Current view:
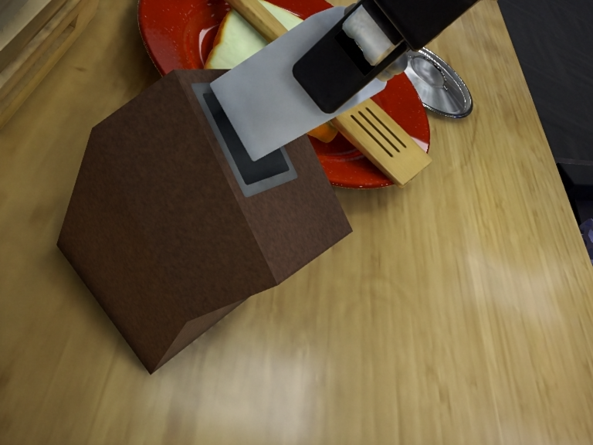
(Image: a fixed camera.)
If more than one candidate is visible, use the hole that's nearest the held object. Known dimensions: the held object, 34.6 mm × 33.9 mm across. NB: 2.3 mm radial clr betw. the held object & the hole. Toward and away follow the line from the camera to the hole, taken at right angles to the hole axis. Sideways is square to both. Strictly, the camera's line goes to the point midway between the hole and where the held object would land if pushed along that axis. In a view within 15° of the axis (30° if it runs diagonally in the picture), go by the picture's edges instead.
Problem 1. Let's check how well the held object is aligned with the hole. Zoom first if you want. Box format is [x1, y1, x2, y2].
[120, 10, 330, 220]
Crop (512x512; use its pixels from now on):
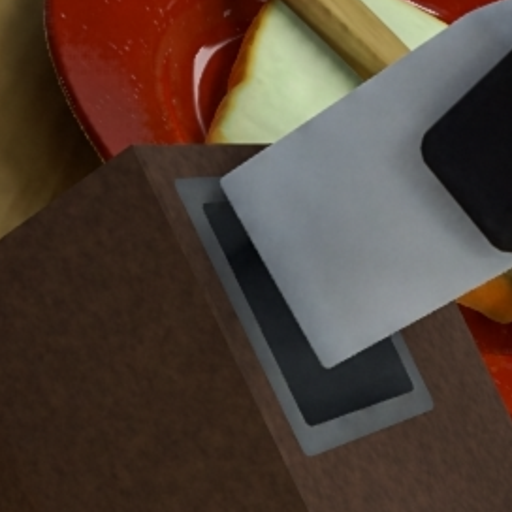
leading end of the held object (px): (315, 257)
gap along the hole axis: 2.0 mm
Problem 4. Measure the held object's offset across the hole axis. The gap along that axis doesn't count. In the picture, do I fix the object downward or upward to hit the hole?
Fix it downward in the picture.
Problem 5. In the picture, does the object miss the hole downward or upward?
It misses upward in the picture.
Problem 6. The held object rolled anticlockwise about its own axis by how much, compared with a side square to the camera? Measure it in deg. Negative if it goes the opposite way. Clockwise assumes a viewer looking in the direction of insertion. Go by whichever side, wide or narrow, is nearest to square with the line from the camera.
-4
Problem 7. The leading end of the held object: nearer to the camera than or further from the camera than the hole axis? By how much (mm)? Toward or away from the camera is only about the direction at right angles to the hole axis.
further, 4.7 mm
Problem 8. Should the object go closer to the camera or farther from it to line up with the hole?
Closer
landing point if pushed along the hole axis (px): (307, 263)
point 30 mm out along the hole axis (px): (457, 220)
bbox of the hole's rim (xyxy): [199, 194, 415, 428]
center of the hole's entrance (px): (315, 303)
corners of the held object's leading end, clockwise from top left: (215, 180), (309, 154), (403, 324), (323, 371)
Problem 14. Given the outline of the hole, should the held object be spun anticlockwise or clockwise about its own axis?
clockwise
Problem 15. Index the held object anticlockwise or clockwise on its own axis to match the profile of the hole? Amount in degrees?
clockwise, 7°
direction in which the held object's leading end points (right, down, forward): [-0.79, 0.37, 0.48]
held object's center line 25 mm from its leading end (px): (432, 187)
